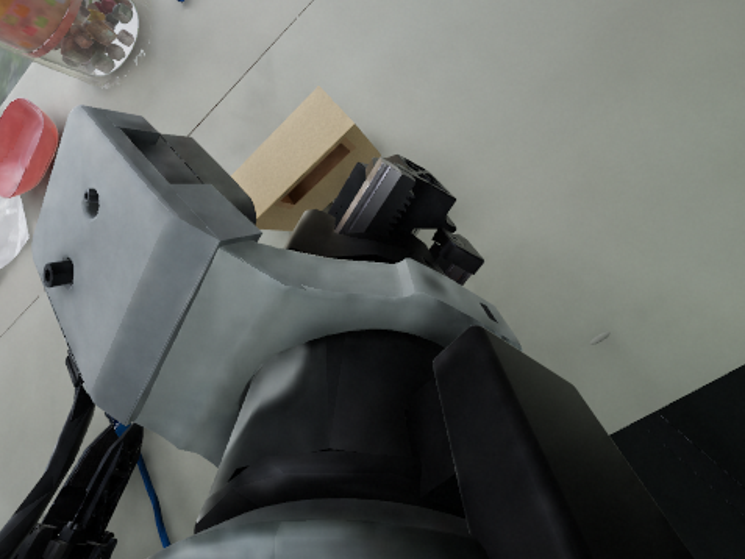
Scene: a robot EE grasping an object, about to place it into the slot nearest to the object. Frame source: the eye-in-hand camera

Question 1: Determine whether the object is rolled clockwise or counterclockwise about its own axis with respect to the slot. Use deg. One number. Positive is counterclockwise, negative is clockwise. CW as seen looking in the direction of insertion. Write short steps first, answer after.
Across its leading end, its midline runs from x=318, y=240 to x=364, y=163
Matched to the slot, that would run from x=313, y=241 to x=368, y=165
So it's rolled about 13° counterclockwise
So: 13

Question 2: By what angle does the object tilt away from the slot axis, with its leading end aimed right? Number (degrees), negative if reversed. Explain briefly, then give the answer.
Leading end at x=340, y=203
10 mm back along its center line: x=353, y=213
If it were straight, that would be at x=350, y=216
The difference has a component of 3.4 px right
At about 1.74 px/mm, that's 3.4 / 1.74 = 2.0 mm
Its rear end leans asin(2.0 / 10) = 12° that way, so its leading end points left
So: -12

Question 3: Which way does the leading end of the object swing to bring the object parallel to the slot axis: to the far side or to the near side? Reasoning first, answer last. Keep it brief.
If it were straight, the object would be seen about 71° from end-on
It's seen about 67° from end-on
Its rear end leans 71 - 67 = 4° to the near side, so its leading end points to the far side
So: near side

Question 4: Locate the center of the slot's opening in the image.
x=316, y=175

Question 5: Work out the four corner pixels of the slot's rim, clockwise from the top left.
x=280, y=201, x=340, y=142, x=350, y=151, x=294, y=204

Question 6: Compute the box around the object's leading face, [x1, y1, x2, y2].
[309, 161, 371, 243]

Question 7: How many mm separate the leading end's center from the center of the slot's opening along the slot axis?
33.2 mm

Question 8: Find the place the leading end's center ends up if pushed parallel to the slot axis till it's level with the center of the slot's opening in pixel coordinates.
x=309, y=164
